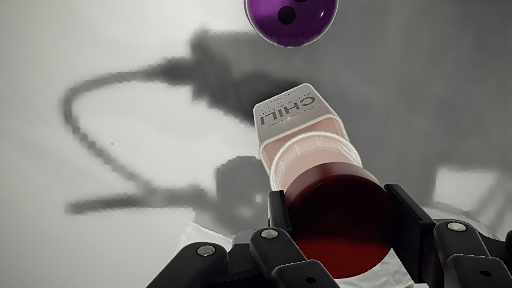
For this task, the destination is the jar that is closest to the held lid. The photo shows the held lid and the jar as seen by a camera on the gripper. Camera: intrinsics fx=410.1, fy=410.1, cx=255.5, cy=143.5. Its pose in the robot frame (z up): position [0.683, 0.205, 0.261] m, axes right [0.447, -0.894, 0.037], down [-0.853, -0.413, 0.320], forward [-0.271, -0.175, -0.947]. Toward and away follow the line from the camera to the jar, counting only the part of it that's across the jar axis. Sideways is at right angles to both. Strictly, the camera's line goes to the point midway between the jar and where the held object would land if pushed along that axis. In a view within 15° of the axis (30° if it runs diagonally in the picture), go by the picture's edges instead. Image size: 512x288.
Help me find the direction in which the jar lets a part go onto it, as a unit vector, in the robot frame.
[0.00, 0.00, -1.00]
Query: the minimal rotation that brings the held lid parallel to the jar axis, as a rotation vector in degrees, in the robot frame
[2, -2, 0]
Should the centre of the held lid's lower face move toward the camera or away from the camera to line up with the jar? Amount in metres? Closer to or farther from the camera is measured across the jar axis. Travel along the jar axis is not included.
toward, 0.0077 m
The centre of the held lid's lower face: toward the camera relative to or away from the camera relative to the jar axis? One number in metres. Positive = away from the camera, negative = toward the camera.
0.0077
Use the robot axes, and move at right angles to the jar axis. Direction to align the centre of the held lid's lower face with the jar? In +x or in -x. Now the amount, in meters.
+x, 0.0047 m
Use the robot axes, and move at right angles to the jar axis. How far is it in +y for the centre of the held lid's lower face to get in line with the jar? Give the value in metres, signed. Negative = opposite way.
0.0062
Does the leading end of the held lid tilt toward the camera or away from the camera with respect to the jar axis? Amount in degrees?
away, 3°
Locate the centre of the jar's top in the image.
(321, 188)
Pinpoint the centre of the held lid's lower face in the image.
(333, 213)
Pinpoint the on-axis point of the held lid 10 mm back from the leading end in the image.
(338, 224)
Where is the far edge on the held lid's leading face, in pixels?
(353, 256)
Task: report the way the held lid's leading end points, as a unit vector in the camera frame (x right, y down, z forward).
[-0.02, -0.27, 0.96]
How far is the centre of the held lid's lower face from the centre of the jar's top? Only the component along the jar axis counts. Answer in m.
0.0089 m
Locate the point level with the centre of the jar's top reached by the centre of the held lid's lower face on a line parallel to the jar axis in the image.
(329, 202)
